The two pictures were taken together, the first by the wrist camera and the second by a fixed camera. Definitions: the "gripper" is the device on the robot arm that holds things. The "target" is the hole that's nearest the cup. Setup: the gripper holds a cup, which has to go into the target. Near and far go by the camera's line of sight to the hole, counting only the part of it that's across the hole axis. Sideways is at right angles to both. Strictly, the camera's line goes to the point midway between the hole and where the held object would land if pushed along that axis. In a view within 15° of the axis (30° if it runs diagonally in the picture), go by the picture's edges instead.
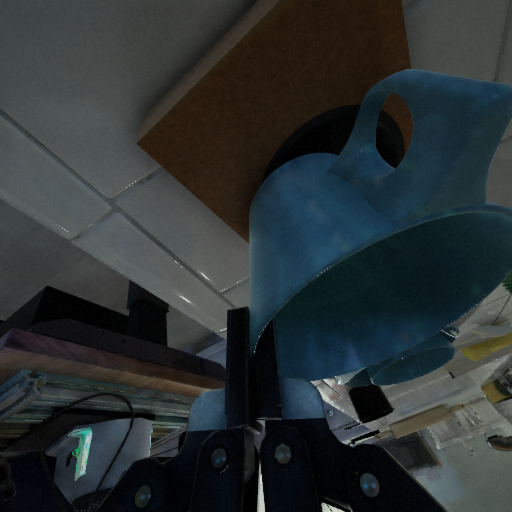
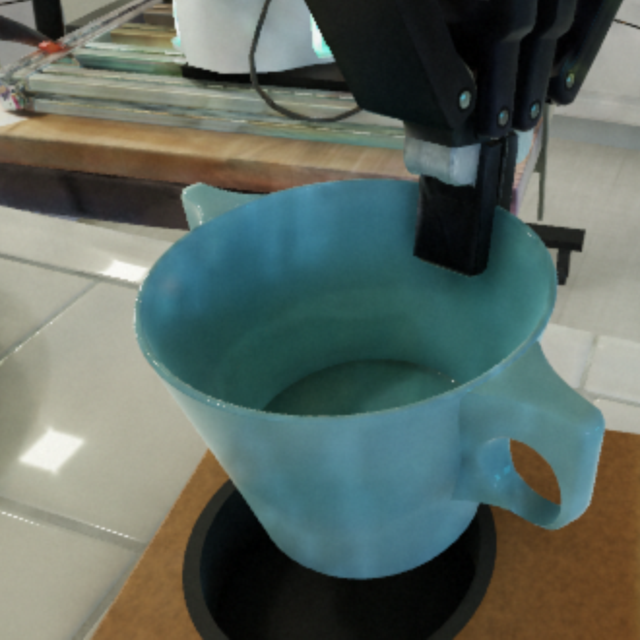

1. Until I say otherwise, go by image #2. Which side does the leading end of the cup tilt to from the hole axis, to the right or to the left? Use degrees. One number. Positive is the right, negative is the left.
0.9
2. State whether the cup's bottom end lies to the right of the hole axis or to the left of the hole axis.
right
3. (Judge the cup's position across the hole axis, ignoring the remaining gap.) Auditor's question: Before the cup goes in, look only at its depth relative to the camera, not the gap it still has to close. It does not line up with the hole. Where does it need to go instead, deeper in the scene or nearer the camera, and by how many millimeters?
Nearer the camera, 15 mm
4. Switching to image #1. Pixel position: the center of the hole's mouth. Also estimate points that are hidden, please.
(332, 190)
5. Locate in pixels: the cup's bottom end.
(303, 207)
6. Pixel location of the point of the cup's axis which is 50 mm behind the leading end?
(350, 275)
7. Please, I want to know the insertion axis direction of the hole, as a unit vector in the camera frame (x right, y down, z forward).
[-0.25, -0.68, 0.69]
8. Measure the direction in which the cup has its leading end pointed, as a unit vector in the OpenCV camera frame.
[-0.26, -0.69, 0.68]
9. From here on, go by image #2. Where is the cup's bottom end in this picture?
(372, 487)
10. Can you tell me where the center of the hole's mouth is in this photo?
(342, 539)
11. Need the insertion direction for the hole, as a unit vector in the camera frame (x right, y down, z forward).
[-0.01, 0.84, 0.54]
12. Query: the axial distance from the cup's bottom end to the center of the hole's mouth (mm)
1 mm
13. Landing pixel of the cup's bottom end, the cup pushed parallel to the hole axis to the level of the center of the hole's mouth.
(373, 490)
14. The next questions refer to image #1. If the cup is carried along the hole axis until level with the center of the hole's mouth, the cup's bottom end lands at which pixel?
(302, 206)
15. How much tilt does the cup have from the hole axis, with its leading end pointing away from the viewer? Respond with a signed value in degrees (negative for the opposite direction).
-0.9
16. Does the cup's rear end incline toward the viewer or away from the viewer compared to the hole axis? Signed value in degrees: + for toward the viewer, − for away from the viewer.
-0.9
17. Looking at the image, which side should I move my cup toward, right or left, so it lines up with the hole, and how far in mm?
Right, 17 mm
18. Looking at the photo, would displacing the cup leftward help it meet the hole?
No
